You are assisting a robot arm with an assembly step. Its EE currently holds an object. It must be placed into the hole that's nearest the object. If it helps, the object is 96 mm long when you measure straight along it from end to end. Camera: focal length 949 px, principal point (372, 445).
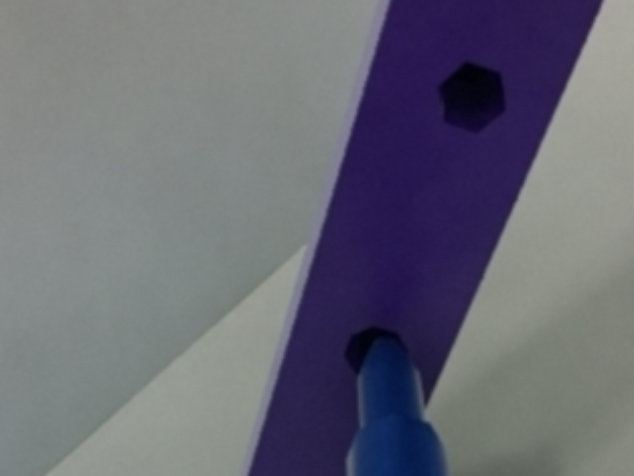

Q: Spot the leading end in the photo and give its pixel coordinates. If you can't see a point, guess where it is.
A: (385, 347)
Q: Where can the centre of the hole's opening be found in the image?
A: (376, 354)
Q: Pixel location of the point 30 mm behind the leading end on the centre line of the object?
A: (397, 459)
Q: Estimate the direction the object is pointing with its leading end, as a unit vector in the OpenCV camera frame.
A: [-0.04, -0.60, 0.80]
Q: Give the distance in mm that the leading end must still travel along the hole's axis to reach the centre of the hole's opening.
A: 4.4 mm
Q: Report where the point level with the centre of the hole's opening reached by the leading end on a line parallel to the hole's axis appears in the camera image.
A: (386, 332)
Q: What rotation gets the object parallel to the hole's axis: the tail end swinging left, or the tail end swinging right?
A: left
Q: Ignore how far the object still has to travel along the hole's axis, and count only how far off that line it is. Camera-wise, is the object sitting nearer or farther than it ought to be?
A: nearer
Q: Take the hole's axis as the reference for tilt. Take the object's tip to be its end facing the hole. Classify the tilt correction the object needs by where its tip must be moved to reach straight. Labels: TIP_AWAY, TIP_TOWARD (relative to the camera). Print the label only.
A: TIP_TOWARD
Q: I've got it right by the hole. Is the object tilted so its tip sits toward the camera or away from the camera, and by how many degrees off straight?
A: Tip away from the camera, 2.3°
